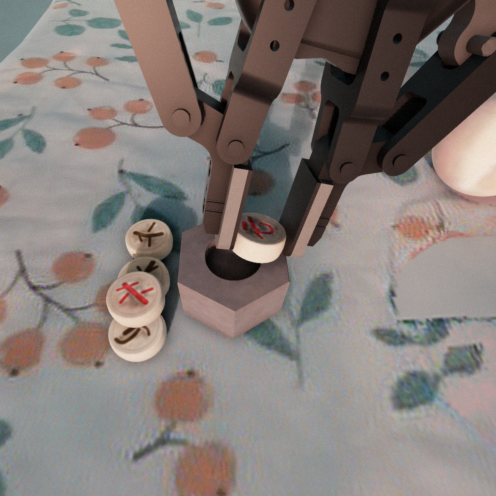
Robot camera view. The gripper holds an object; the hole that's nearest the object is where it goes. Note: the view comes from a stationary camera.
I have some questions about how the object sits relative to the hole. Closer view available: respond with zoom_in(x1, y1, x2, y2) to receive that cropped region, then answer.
zoom_in(130, 140, 320, 330)
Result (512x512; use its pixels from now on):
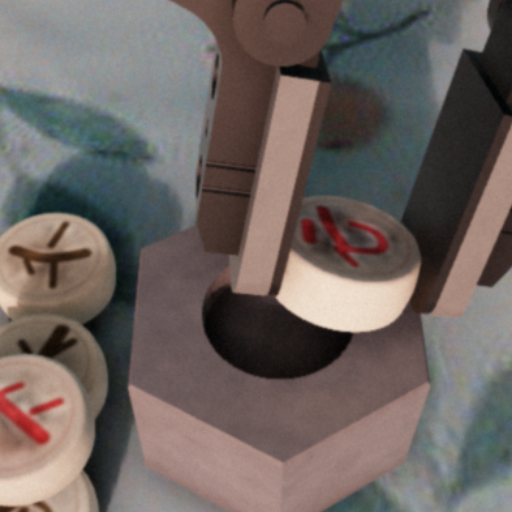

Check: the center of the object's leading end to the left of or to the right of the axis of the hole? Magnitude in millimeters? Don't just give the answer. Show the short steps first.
Bottom at [334, 284], hole at [279, 312]
Gap along the axis ≈ 5.0 mm
Pushed straight in, it lands at [332, 302]
Its miss has a component of 51.5 px to the right
Scale that way ≈ 5.84 px/mm
Offset = 51.5 / 5.84 = 8.8 mm
Answer: 8.8 mm right

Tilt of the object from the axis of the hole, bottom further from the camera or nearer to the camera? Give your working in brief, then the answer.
Bottom at [334, 284]
10 mm back along its center line: [349, 236]
If it were straight, that would be at [339, 247]
The difference has a component of 13.8 px further from the camera
At about 4.87 px/mm, that's 13.8 / 4.87 = 2.8 mm
Its back end leans asin(2.8 / 10) = 16° that way, so its bottom points nearer to the camera
Answer: Nearer

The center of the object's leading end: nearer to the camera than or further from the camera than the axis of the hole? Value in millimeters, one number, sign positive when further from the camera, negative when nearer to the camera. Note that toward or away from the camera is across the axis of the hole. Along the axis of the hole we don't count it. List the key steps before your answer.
Bottom at [334, 284], hole at [279, 312]
Gap along the axis ≈ 5.0 mm
Pushed straight in, it lands at [332, 302]
Its miss has a component of 14.5 px further from the camera
Scale that way ≈ 4.81 px/mm
Offset = 14.5 / 4.81 = 3.0 mm
Answer: 3.0
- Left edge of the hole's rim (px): [202, 305]
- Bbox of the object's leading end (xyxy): [262, 240, 404, 334]
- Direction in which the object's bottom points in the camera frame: [-0.24, 0.77, 0.60]
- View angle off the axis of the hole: 34°
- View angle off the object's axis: 54°
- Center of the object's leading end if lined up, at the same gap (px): [280, 294]
